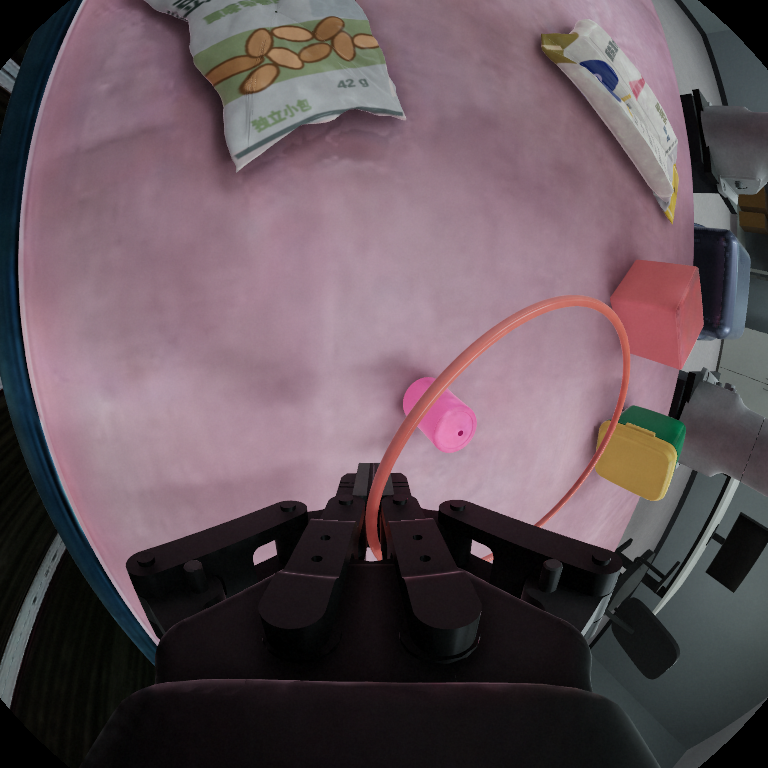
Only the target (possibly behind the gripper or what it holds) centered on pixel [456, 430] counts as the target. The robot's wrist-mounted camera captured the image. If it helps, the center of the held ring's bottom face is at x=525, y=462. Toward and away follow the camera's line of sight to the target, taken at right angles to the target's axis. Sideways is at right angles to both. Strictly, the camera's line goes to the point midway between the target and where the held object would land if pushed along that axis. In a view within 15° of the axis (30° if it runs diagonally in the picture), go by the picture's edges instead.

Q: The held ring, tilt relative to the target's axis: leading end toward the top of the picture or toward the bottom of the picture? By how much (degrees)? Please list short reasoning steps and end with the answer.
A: Leading end at x=525, y=462
10 mm back along its center line: x=540, y=476
If it were straight, that would be at x=540, y=474
The difference has a component of 2.4 px toward the bottom of the picture
At about 2.46 px/mm, that's 2.4 / 2.46 = 1.0 mm
Its tail end leans asin(1.0 / 10) = 6° that way, so its leading end points toward the top of the picture
Answer: Up, 6°

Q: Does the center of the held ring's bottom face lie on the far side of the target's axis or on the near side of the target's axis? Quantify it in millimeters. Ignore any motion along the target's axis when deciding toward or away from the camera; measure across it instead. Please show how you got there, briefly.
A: Leading end at x=525, y=462, target at x=456, y=430
Gap along the axis ≈ 49.0 mm
Pushed straight on, it lands at x=464, y=419
Its miss has a component of 0.0 px to the far side
Scale that way ≈ 1.39 px/mm
Offset = 0.0 / 1.39 = 0.0 mm
Answer: 0.0 mm

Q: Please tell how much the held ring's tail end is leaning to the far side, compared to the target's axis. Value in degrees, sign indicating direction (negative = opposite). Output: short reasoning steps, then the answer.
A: If it were straight, the held ring would be seen about 54° from end-on
It's seen about 63° from end-on
Its tail end leans 63 - 54 = 9° to the far side, so its leading end points to the near side
Answer: 9

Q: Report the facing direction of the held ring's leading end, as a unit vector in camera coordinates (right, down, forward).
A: [-0.39, -0.45, 0.80]

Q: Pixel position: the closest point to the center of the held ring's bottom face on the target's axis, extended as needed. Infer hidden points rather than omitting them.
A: x=514, y=476
